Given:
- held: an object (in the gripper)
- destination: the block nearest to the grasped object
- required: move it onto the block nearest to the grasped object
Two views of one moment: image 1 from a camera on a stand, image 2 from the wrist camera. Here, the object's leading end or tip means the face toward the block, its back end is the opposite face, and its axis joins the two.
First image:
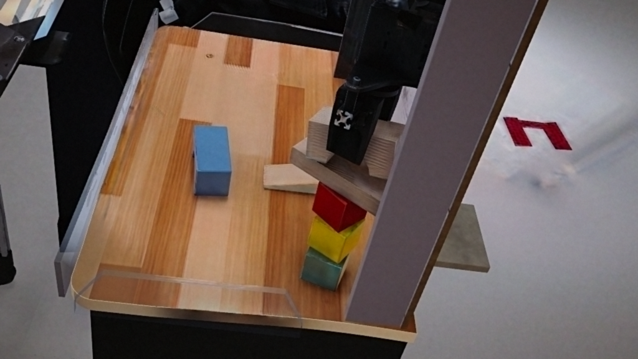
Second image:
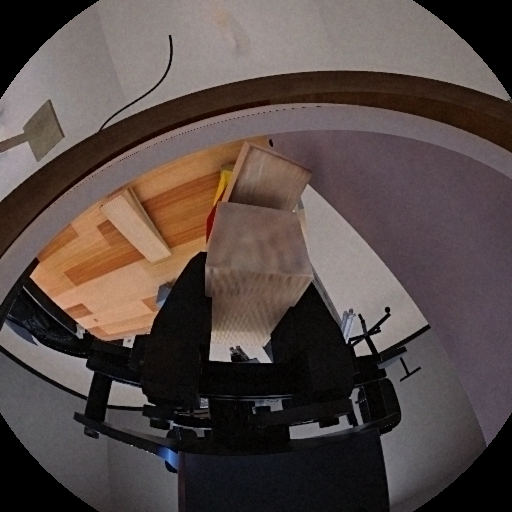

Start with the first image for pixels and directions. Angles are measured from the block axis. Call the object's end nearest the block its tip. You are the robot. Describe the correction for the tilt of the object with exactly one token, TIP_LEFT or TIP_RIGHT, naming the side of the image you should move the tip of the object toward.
TIP_LEFT
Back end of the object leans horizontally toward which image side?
Left
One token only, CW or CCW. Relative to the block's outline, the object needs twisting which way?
CW
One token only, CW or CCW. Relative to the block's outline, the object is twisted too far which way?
CCW
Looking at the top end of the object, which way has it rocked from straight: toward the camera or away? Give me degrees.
Away from the camera, 9°
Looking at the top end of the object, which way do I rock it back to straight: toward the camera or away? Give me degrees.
Toward the camera, 9°
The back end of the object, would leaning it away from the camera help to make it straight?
No
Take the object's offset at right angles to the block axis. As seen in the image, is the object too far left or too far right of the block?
Too far left
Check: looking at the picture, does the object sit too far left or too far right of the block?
Too far left
